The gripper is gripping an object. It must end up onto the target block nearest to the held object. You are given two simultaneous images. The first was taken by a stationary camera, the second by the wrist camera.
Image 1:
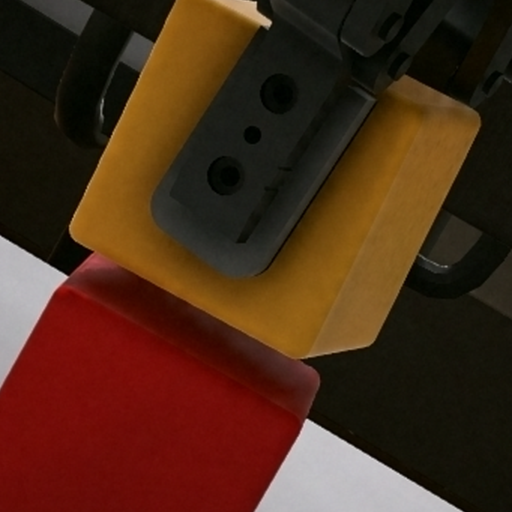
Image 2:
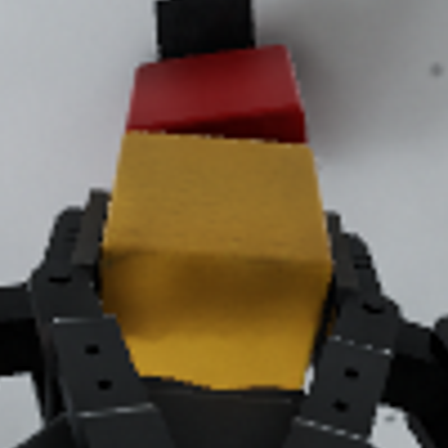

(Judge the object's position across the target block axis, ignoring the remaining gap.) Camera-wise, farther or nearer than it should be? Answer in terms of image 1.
Farther
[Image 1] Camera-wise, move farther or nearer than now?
Nearer
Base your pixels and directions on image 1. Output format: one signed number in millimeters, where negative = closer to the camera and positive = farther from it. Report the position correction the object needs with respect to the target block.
-3.9
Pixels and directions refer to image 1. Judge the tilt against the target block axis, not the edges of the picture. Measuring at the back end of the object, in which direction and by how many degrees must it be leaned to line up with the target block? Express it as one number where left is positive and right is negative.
-3.8°
